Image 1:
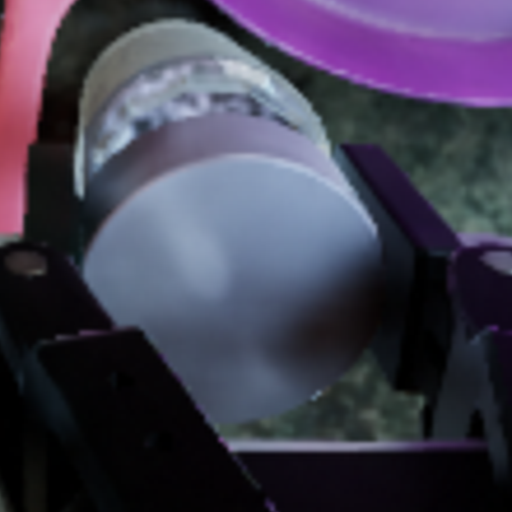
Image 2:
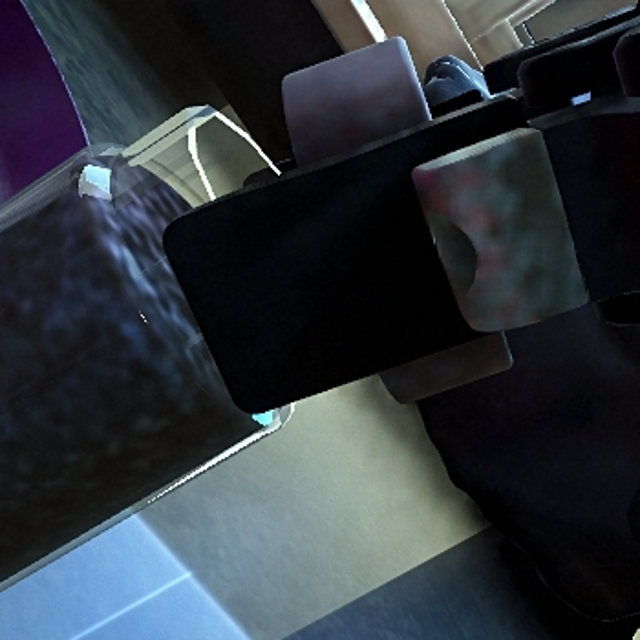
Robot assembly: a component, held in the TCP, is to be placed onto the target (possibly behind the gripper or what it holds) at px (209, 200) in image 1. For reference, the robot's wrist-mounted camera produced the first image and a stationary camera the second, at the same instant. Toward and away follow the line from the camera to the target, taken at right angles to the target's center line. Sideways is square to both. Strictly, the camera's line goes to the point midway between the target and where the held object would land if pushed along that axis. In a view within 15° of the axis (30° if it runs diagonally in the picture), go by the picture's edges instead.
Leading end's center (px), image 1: [211, 245]
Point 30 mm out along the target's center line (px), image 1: [234, 256]
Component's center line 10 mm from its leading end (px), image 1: [223, 280]
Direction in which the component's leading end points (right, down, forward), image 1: [0.01, -0.40, 0.92]
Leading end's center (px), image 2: [347, 244]
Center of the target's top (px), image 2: [282, 233]
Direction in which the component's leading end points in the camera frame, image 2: [-0.95, 0.32, 0.05]
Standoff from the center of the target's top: 6.3 mm
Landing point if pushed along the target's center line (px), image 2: [306, 269]
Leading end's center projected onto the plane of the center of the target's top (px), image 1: [207, 234]
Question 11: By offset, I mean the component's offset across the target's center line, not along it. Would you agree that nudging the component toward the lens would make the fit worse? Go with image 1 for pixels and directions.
No
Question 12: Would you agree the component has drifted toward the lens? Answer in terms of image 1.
No
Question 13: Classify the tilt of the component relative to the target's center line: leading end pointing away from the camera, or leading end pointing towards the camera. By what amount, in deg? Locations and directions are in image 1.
14 deg towards
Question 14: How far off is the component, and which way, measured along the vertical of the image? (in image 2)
5.4 mm toward the bottom
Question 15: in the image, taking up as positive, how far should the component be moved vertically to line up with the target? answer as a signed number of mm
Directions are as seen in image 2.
+5.4 mm
